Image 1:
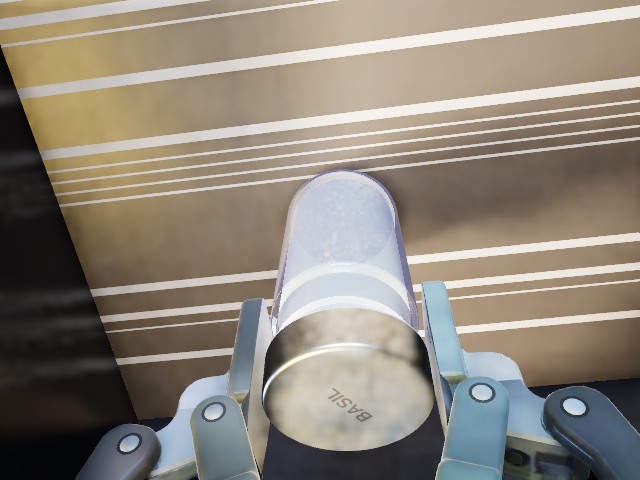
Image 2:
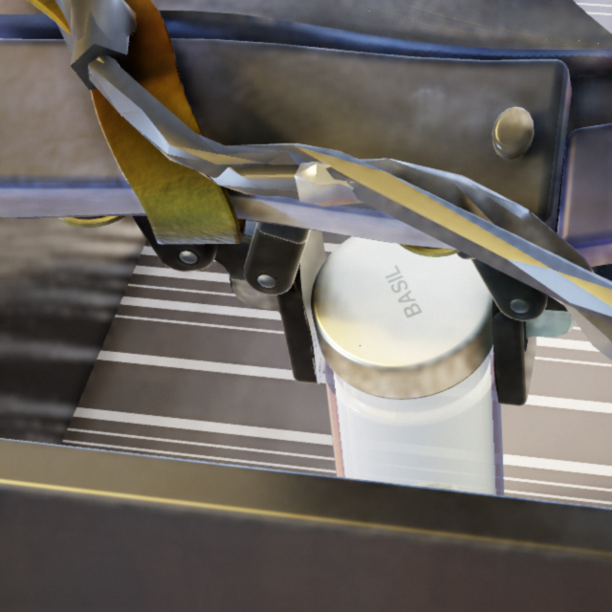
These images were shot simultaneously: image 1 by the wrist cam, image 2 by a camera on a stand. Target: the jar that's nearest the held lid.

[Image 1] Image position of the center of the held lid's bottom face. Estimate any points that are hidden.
(346, 362)
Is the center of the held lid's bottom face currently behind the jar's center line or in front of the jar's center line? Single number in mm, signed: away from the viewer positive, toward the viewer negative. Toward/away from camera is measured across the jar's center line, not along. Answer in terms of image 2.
-1.8
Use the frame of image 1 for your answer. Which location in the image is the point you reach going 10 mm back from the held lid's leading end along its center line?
(347, 392)
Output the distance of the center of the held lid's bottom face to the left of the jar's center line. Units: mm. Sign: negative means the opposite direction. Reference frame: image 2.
0.2
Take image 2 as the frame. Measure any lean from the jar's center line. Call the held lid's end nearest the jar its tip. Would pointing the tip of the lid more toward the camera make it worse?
No
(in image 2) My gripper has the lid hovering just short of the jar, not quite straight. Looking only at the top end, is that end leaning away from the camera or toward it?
Toward the camera.
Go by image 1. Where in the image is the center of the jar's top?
(344, 329)
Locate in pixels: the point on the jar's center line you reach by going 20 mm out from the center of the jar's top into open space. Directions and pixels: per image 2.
(406, 297)
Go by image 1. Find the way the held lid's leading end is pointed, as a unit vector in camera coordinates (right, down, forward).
[0.01, -0.63, 0.78]
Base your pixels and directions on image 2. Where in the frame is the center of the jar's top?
(411, 356)
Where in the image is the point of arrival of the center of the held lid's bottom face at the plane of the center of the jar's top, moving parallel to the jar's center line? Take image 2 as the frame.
(410, 361)
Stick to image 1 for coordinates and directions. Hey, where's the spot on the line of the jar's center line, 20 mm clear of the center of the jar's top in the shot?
(345, 375)
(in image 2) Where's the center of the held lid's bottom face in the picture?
(407, 324)
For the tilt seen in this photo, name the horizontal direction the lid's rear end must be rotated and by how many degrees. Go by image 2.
Right, 3°
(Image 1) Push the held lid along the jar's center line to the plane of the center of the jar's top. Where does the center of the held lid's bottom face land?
(345, 334)
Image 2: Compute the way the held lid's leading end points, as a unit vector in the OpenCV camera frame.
[0.14, 0.58, 0.80]
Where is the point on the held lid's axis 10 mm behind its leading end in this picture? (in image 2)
(403, 300)
